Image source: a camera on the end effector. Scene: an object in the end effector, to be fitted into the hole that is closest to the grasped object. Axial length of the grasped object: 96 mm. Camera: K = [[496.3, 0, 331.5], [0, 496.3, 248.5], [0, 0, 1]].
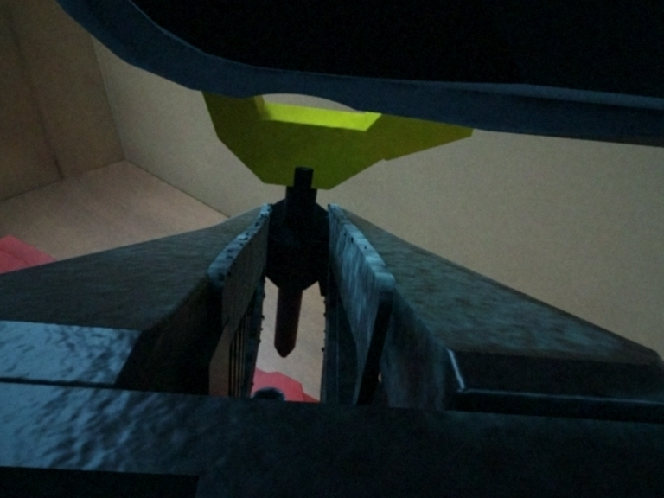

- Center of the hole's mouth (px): (267, 401)
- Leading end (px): (283, 354)
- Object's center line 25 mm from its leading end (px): (289, 303)
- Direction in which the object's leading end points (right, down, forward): [-0.13, 0.66, 0.74]
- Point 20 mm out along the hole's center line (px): (262, 356)
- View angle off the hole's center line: 37°
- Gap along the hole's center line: 16.7 mm
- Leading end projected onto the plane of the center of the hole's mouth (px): (286, 391)
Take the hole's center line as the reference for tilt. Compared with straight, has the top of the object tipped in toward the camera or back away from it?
It has tipped 13 degrees in toward the camera.
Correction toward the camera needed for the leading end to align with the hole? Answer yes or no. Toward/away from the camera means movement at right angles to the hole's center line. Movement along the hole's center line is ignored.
Yes
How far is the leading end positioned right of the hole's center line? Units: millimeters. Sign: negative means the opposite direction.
5.9
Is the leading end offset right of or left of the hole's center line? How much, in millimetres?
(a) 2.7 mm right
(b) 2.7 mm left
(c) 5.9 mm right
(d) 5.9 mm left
c
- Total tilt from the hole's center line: 14°
